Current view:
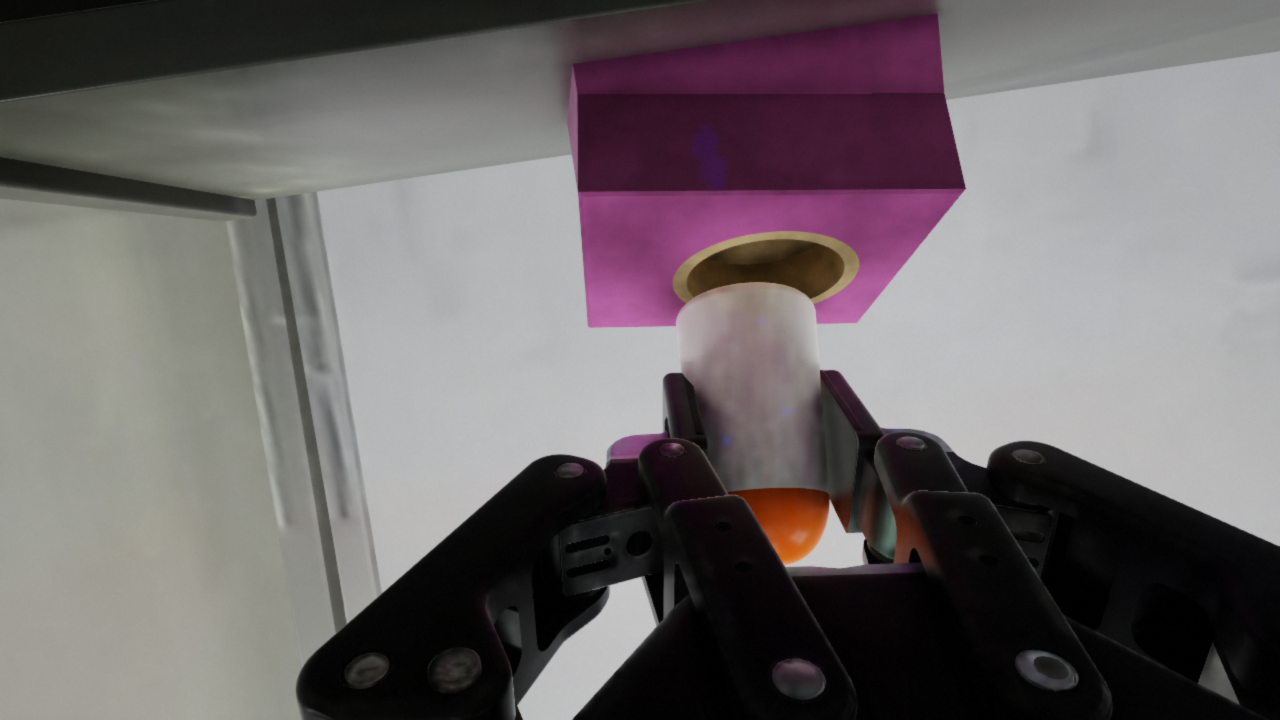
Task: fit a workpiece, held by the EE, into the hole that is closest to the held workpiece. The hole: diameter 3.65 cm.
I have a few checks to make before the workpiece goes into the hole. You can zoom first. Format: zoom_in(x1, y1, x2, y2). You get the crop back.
zoom_in(570, 190, 980, 600)
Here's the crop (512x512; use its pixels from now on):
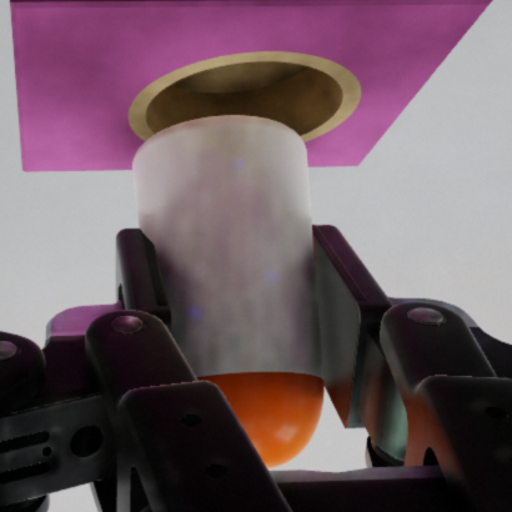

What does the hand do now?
Move the workpiece 0.0055 m to the right and 0.0077 m nearer to the camera. Then slide it straight in.
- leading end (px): (217, 148)
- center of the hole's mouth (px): (242, 110)
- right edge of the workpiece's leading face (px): (302, 139)
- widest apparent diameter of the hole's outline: 198 px
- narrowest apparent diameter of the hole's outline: 86 px
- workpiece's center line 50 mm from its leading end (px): (241, 407)
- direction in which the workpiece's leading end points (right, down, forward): [-0.03, -0.93, 0.36]
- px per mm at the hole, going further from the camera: 2.3
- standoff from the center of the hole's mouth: 0.0038 m
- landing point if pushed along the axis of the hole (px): (215, 131)
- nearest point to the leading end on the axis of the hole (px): (244, 129)
